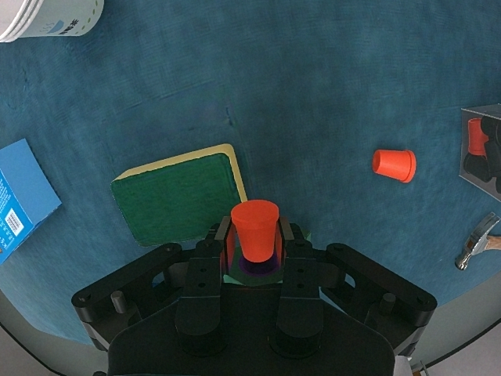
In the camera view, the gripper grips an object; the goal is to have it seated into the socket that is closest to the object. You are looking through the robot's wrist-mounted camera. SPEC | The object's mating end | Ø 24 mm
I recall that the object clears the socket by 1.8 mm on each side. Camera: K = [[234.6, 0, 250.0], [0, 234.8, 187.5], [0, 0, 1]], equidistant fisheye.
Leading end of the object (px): (258, 253)
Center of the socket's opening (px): (260, 261)
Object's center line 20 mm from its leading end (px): (256, 228)
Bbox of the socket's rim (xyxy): [242, 250, 278, 274]
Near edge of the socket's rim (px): (261, 274)
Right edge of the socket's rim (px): (278, 259)
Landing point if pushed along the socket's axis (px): (259, 271)
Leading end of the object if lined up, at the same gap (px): (258, 243)
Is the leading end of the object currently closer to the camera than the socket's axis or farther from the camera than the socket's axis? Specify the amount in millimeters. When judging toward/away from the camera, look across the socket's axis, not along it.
11.1 mm closer
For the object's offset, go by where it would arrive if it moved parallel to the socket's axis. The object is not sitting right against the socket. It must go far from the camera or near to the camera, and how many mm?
Far from the camera, by 11.1 mm.
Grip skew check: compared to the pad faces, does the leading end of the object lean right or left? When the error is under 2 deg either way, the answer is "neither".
Right
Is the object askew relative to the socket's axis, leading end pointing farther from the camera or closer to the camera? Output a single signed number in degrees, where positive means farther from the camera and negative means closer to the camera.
-2
